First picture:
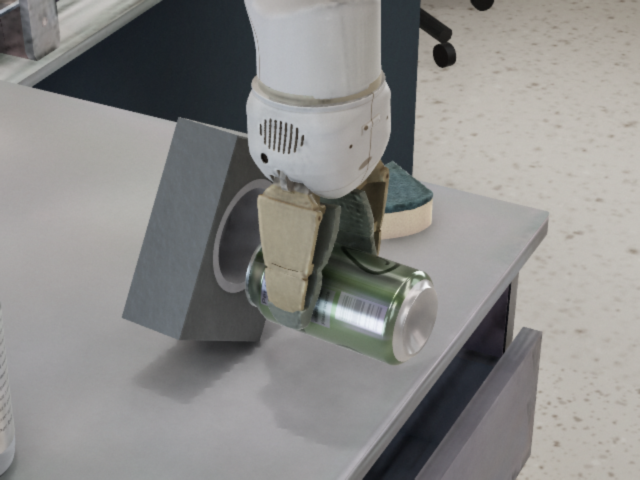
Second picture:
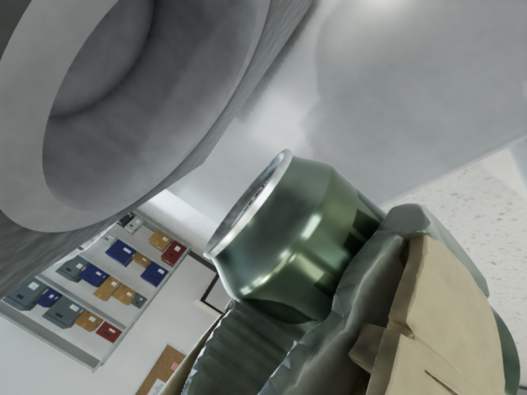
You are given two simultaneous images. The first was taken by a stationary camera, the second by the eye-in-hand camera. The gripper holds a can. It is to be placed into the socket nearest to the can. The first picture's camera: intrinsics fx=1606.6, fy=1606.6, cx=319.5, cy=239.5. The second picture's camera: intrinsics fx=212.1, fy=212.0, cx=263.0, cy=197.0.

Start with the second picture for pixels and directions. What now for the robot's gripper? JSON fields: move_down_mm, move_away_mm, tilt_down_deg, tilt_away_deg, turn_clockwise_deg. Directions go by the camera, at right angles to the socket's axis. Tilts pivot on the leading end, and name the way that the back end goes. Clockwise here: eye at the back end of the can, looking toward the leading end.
{"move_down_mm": -9.4, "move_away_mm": -21.9, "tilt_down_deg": 0, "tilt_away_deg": 0, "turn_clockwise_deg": 0}
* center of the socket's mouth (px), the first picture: [247, 236]
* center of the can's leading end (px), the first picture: [266, 269]
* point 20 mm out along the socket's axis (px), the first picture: [271, 244]
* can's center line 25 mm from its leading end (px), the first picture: [297, 280]
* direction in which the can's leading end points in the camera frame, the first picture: [-0.84, -0.28, 0.46]
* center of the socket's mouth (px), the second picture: [179, 111]
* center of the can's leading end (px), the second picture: [244, 199]
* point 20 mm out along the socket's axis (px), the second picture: [235, 156]
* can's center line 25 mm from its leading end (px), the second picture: [290, 235]
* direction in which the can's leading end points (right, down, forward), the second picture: [-0.77, -0.62, -0.15]
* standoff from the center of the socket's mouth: 32.0 mm
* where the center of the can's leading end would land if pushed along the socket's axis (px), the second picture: [179, 148]
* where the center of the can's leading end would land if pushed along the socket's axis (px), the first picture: [228, 256]
